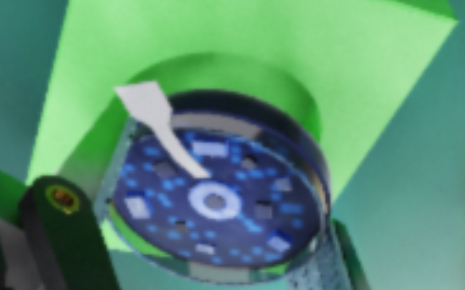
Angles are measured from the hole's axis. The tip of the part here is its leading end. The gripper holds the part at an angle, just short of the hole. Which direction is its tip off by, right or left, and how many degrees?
Right, 12.2 degrees
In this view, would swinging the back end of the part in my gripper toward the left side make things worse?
Yes
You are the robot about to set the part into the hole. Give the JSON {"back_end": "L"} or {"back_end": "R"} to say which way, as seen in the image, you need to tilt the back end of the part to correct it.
{"back_end": "R"}
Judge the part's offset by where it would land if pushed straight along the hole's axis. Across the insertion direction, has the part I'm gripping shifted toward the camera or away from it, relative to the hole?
It has shifted away from the camera.
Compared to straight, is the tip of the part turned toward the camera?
No
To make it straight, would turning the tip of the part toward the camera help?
Yes
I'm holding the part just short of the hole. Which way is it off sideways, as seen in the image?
Right.
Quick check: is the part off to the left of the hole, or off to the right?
It's off to the right.
